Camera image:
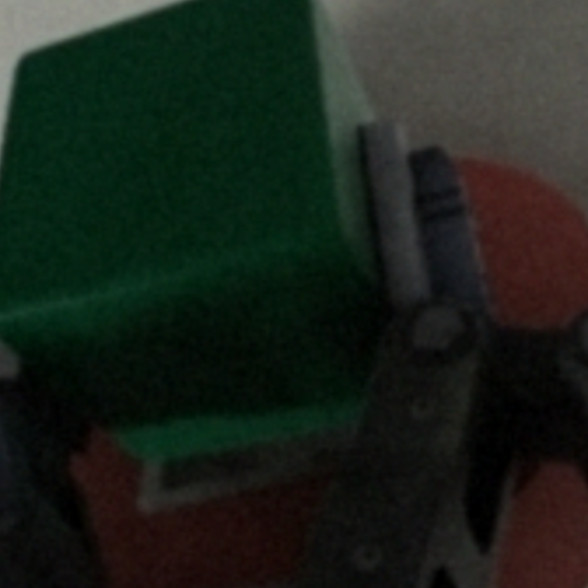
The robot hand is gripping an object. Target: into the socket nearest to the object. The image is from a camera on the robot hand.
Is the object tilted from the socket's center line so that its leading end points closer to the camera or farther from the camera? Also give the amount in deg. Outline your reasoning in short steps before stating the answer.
If it were straight, the object would be seen about 54° from end-on
It's seen about 36° from end-on
Its back end leans 54 - 36 = 18° closer to the camera, so its leading end points farther from the camera
Answer: Farther, 18°

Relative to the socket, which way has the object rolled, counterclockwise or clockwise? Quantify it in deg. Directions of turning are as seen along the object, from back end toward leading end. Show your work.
Across its leading end, its midline runs from [144, 338] to [415, 272]
Matched to the socket, that would run from [144, 342] to [414, 268]
So it's rolled about 2° clockwise
Answer: Clockwise, 2°

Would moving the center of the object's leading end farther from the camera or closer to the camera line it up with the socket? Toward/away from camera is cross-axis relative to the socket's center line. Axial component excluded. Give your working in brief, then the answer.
Leading end at [275, 308], socket at [299, 351]
Gap along the axis ≈ 13.8 mm
Pushed straight in, it lands at [308, 361]
Its miss has a component of 13.3 px closer to the camera
Scale that way ≈ 3.49 px/mm
Offset = 13.3 / 3.49 = 3.8 mm
Answer: Farther

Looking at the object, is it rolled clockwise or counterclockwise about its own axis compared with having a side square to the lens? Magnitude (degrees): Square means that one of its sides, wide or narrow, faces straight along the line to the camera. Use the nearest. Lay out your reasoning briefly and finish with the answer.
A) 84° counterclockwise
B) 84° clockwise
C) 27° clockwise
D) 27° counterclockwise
Across its leading end, its midline runs from [144, 338] to [415, 272]
Square to the camera, that would run from [156, 390] to [391, 224]
So it's rolled about 27° clockwise
Answer: C

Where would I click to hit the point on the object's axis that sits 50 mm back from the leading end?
[146, 129]

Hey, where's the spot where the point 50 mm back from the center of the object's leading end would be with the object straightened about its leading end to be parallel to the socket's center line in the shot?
[132, 72]
